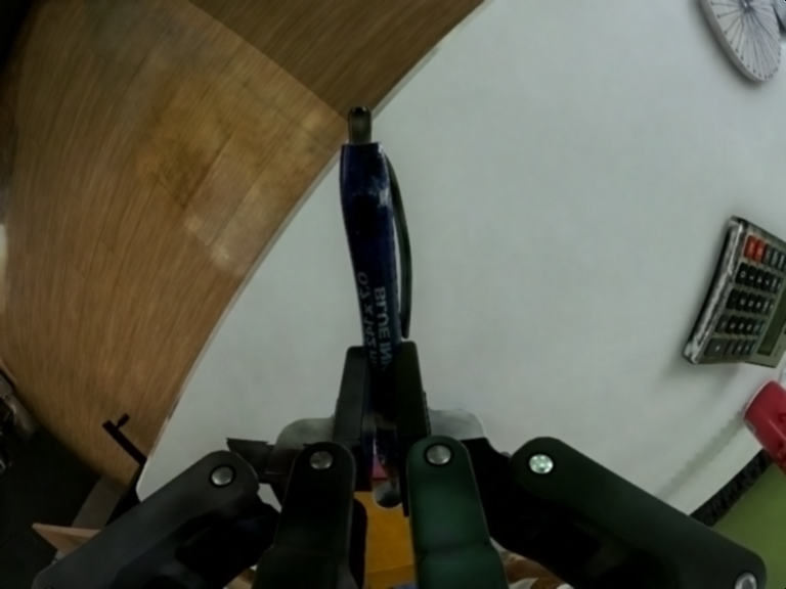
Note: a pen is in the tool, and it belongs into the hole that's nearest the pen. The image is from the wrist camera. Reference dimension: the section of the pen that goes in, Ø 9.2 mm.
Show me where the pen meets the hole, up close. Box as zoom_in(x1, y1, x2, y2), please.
zoom_in(350, 430, 460, 540)
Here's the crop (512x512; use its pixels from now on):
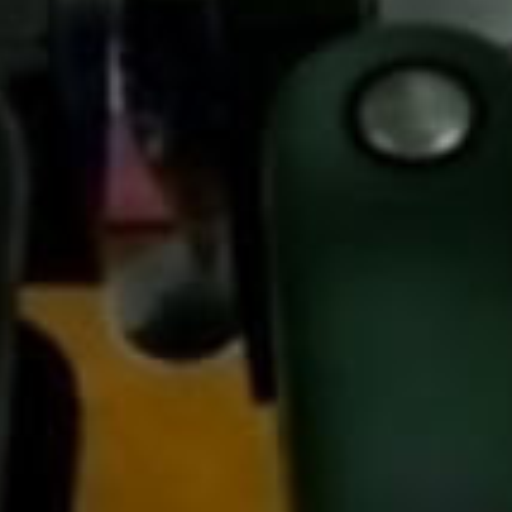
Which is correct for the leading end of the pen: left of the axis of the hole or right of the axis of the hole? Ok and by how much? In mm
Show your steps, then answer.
Leading end at [212, 264], hole at [182, 304]
Gap along the axis ≈ 4.6 mm
Pushed straight in, it lands at [214, 288]
Its miss has a component of 34.0 px right
Scale that way ≈ 10.34 px/mm
Offset = 34.0 / 10.34 = 3.3 mm
Answer: right, 3.3 mm
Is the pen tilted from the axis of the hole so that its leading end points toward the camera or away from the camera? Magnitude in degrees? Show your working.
If it were straight, the pen would be seen about 32° from end-on
It's seen about 28° from end-on
Its rear end leans 32 - 28 = 4° toward the camera, so its leading end points away from the camera
Answer: away, 4°
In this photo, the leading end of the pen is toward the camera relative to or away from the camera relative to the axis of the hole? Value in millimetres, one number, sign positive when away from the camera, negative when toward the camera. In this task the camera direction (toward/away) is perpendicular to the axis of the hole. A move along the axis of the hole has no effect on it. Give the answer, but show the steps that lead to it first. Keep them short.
Leading end at [212, 264], hole at [182, 304]
Gap along the axis ≈ 4.6 mm
Pushed straight in, it lands at [214, 288]
Its miss has a component of 12.4 px away from the camera
Scale that way ≈ 8.36 px/mm
Offset = 12.4 / 8.36 = 1.5 mm
Answer: +1.5
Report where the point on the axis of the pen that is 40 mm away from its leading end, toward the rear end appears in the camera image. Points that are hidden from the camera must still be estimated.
[188, 26]
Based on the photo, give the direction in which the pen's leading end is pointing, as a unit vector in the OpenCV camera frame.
[0.05, 0.87, 0.49]
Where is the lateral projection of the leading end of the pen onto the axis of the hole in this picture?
[179, 280]
